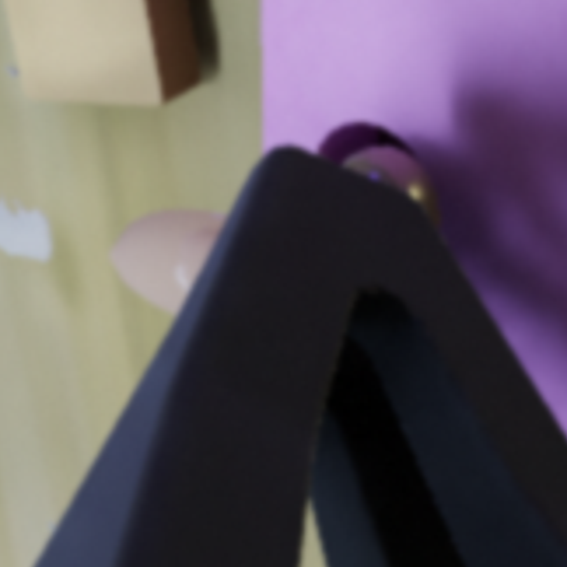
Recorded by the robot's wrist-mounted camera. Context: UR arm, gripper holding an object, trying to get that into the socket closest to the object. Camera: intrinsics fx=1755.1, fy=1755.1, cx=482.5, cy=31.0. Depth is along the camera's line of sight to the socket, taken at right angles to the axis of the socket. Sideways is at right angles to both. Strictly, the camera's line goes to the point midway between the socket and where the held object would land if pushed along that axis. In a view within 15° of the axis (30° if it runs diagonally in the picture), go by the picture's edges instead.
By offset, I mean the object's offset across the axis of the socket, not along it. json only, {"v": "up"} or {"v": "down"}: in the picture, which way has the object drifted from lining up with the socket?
{"v": "down"}
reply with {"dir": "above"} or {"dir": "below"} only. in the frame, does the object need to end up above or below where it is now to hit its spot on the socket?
{"dir": "above"}
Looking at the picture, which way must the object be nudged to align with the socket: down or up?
Up
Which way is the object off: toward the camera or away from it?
Toward the camera, 2.4 mm.
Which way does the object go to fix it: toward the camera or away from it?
Away from the camera, 2.4 mm.
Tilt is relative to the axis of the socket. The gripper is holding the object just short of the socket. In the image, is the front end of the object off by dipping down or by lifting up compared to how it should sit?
down
